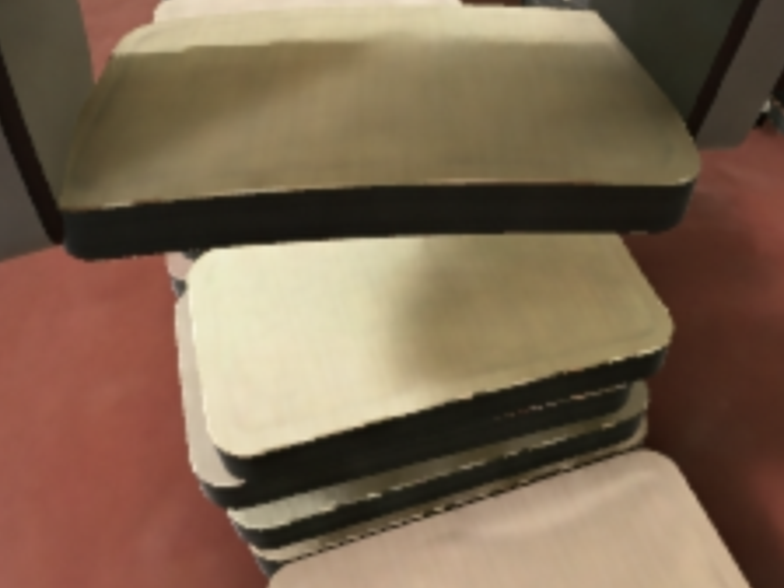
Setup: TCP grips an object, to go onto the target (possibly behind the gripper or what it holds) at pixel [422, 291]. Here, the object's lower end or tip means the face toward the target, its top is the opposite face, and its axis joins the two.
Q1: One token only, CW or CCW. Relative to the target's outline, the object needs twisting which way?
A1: CCW
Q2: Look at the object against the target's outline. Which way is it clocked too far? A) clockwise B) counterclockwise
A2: A
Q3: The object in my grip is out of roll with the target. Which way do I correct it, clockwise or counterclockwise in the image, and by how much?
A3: Counterclockwise, by 13°.
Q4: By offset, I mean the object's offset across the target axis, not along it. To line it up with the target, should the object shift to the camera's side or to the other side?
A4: the other side
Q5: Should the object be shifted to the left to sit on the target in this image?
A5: No
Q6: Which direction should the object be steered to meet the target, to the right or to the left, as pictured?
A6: It should be steered to the right.
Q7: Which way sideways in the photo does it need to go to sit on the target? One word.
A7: right
